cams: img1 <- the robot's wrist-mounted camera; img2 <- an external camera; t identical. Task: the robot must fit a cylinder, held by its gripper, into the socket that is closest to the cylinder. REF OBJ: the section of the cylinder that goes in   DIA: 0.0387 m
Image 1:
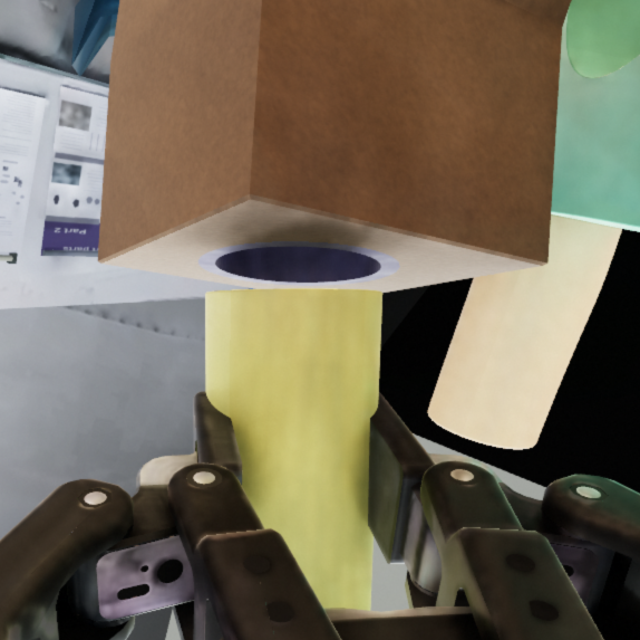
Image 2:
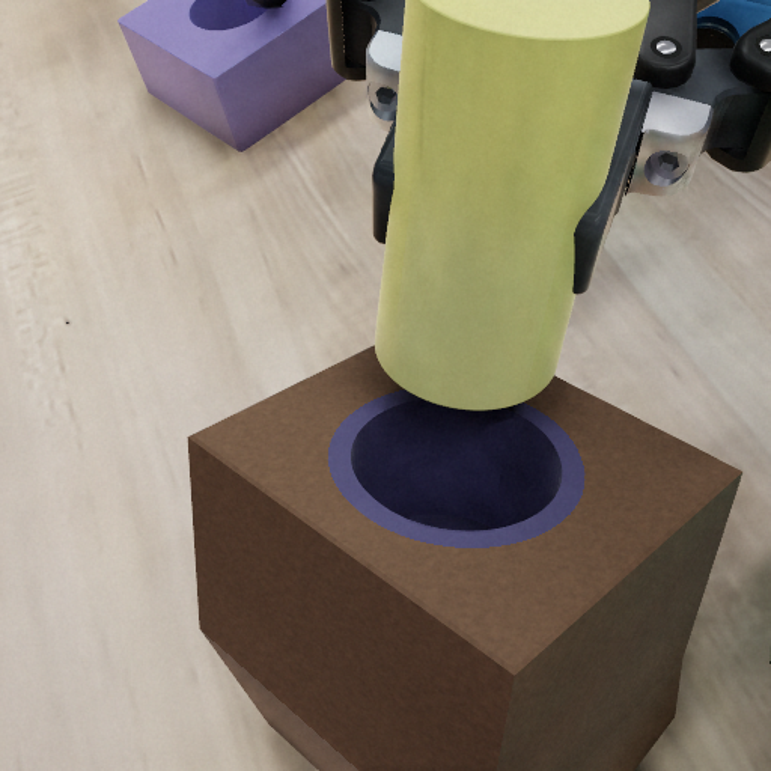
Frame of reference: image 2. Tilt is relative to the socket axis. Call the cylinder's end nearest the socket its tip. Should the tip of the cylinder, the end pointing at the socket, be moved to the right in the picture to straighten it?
Yes
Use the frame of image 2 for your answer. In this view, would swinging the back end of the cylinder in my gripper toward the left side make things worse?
No
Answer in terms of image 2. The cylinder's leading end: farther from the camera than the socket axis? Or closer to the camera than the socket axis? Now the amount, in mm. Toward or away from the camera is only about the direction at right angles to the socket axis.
Farther, 23.7 mm
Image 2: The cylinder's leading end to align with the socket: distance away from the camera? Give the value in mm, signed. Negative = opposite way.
-23.7
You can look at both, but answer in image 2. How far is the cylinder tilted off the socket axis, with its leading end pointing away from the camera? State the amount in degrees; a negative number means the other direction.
8
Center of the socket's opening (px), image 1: (296, 266)
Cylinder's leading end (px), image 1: (291, 292)
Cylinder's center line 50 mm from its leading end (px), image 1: (285, 515)
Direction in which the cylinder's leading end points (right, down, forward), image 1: [0.00, -0.99, -0.12]
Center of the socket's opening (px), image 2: (457, 458)
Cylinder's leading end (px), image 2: (466, 347)
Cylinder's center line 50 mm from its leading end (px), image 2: (503, 128)
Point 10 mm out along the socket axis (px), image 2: (462, 416)
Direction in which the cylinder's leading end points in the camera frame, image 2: [-0.08, 0.74, 0.67]
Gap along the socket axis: 10.7 mm
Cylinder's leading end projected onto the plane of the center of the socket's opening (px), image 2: (460, 390)
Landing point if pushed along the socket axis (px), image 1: (294, 243)
